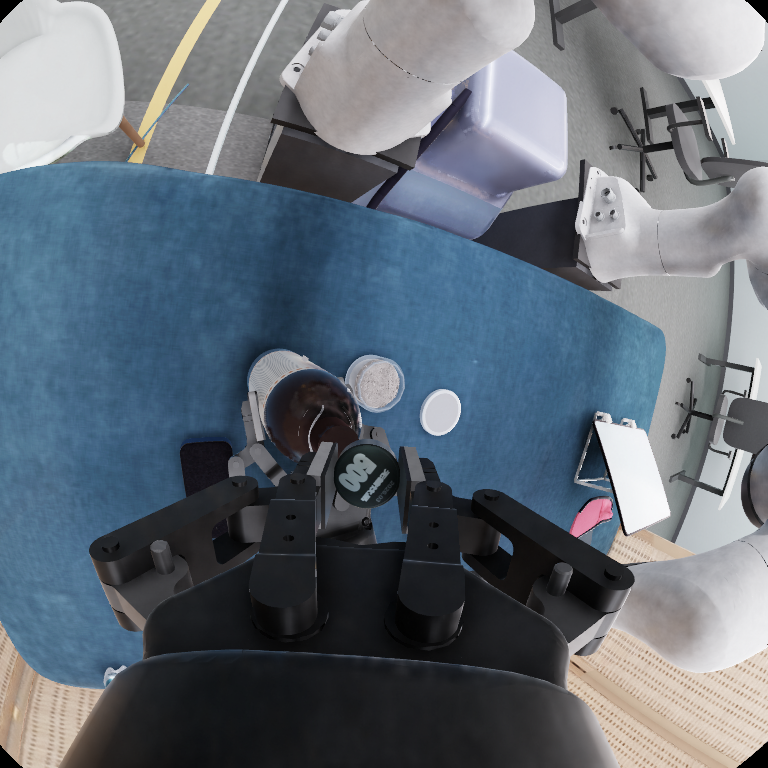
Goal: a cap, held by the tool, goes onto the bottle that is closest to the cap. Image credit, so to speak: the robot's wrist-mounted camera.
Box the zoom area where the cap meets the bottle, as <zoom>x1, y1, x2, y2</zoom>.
<zoom>290, 380, 430, 520</zoom>
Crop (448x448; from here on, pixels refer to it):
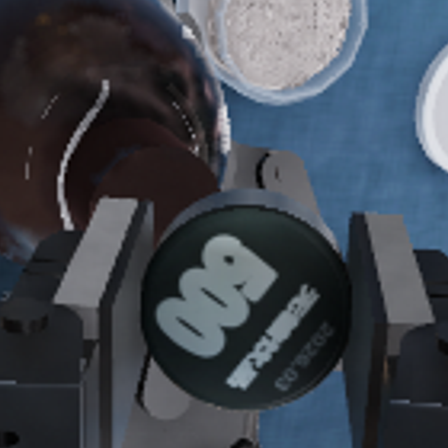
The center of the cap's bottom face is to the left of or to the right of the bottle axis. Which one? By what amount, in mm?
right, 0.5 mm
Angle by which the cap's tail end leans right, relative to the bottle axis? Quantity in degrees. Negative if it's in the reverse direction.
-24
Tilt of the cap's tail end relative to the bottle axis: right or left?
left
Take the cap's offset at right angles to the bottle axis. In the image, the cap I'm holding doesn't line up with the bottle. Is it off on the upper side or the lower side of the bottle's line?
upper
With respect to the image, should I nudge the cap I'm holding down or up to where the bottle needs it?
down
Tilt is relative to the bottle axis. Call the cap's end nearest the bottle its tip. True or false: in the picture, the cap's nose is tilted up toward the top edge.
False
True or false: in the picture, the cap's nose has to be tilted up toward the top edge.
True
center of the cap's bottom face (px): (248, 284)
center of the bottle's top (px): (156, 212)
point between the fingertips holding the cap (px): (247, 291)
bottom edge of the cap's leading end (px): (249, 378)
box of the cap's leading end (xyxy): [150, 187, 347, 378]
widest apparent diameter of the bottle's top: 141 px
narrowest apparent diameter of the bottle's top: 123 px
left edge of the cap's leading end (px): (150, 294)
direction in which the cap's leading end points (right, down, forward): [-0.03, 0.00, 1.00]
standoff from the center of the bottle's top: 37.4 mm
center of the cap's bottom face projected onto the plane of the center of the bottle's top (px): (158, 197)
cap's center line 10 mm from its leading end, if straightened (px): (278, 314)
